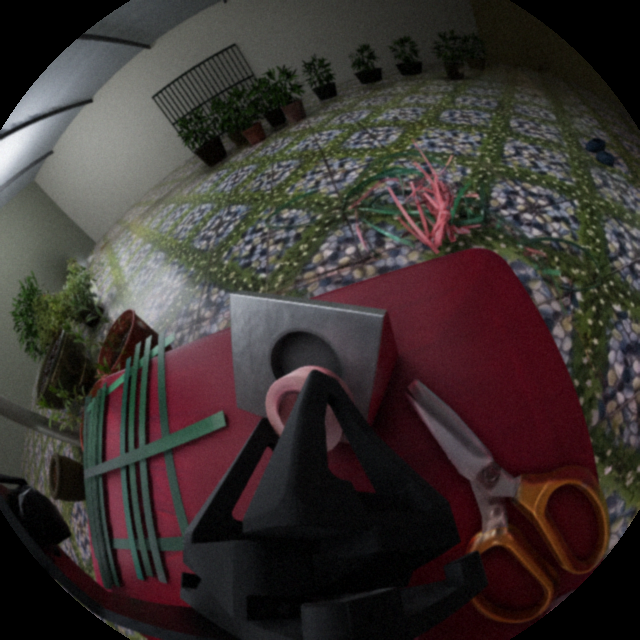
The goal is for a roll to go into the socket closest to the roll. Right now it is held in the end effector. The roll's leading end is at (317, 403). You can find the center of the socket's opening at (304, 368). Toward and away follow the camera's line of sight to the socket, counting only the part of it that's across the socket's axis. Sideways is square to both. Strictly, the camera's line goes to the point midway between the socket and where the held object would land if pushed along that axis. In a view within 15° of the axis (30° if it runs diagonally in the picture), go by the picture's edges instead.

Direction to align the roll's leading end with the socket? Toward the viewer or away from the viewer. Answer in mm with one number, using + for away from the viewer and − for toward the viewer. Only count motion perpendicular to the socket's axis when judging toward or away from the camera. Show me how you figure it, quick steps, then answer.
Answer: Leading end at (317, 403), socket at (304, 368)
Gap along the axis ≈ 13.5 mm
Pushed straight in, it lands at (325, 392)
Its miss has a component of 4.3 px away from the viewer
Scale that way ≈ 1.37 px/mm
Offset = 4.3 / 1.37 = 3.1 mm
Answer: -3.1
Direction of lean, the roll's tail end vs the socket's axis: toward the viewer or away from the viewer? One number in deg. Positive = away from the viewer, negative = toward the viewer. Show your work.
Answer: Leading end at (317, 403)
10 mm back along its center line: (308, 411)
If it were straight, that would be at (310, 413)
The difference has a component of 0.4 px toward the viewer
At about 1.43 px/mm, that's 0.4 / 1.43 = 0.3 mm
Its tail end leans asin(0.3 / 10) = 2° that way, so its leading end points away from the viewer
Answer: -2
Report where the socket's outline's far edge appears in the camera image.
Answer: (286, 391)
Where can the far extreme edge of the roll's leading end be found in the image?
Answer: (297, 424)
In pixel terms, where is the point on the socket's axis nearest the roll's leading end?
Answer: (294, 378)
